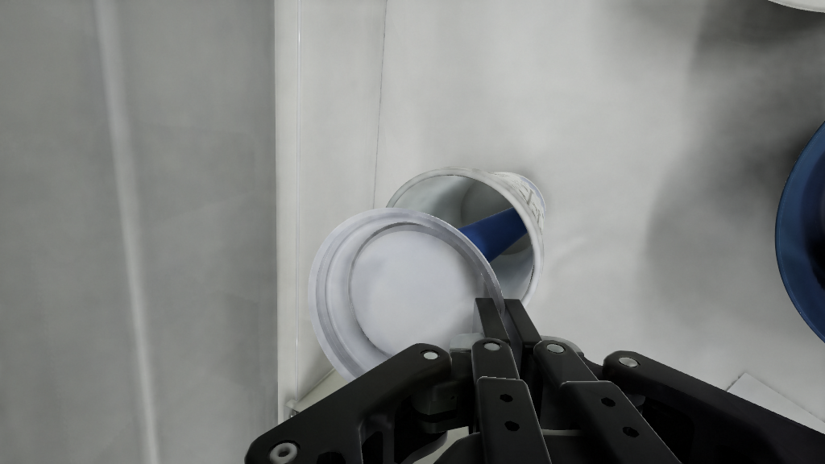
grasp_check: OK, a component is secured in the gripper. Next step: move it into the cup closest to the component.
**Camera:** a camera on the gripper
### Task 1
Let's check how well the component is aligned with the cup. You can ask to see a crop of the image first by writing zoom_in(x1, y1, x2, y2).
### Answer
zoom_in(280, 124, 620, 464)
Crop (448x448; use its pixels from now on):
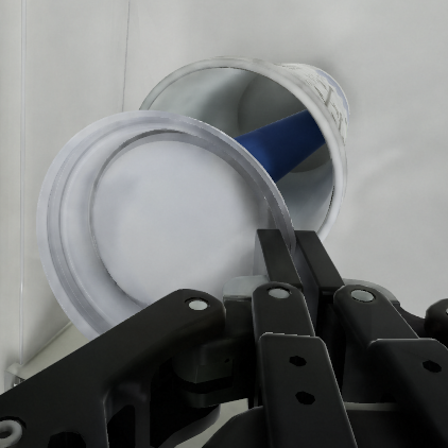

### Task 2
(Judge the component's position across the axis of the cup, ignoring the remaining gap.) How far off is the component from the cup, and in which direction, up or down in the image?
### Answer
13 mm down

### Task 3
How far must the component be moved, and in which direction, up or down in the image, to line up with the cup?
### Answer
13 mm up

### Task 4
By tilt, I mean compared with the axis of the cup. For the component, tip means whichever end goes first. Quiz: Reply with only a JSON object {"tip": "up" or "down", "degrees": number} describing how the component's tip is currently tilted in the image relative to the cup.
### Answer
{"tip": "down", "degrees": 2}

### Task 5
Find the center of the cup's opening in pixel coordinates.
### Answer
(225, 171)

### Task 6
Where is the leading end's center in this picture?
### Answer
(178, 229)

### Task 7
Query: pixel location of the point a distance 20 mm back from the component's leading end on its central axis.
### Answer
(155, 250)

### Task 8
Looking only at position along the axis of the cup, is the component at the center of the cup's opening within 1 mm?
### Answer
No

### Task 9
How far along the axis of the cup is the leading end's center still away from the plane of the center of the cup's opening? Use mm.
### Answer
33 mm

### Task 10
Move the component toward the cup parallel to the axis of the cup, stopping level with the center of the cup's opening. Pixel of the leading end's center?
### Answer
(212, 200)
